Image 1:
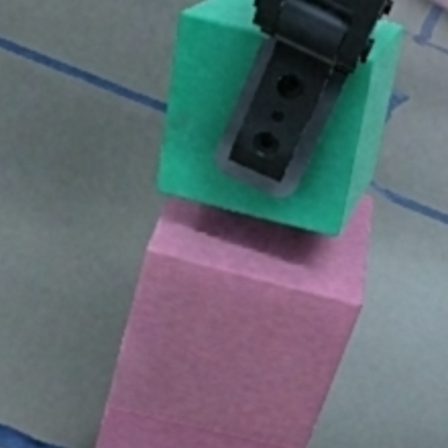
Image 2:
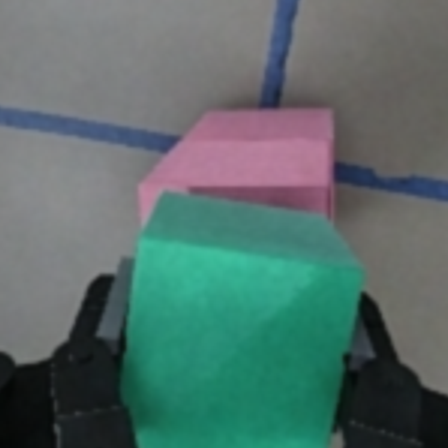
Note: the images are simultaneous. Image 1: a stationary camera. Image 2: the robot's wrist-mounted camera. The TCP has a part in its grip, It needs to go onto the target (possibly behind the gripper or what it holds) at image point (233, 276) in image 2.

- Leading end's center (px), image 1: (272, 185)
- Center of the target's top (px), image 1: (272, 219)
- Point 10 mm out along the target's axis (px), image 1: (281, 191)
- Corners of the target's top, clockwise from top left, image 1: (191, 142), (374, 195), (364, 305), (144, 247)
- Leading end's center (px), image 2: (229, 283)
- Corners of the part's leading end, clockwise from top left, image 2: (160, 188), (326, 214), (295, 374), (138, 349)
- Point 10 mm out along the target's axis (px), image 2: (229, 291)
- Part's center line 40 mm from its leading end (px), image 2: (232, 344)
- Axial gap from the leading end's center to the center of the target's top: 10.8 mm
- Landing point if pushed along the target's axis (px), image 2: (234, 267)
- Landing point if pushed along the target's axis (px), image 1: (262, 215)
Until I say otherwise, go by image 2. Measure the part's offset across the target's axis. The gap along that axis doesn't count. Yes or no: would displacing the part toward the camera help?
No
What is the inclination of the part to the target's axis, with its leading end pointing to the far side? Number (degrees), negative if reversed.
9
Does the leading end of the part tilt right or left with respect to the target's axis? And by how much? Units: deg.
Left, 7°
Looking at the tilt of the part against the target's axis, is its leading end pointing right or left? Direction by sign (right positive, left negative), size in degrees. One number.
-7
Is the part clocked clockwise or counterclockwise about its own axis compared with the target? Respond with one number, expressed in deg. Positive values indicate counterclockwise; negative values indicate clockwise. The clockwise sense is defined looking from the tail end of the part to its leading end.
-11
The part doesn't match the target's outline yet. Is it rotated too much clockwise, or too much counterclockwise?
It's rotated too much clockwise.
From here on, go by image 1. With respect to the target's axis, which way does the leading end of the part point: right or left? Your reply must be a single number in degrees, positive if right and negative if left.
7
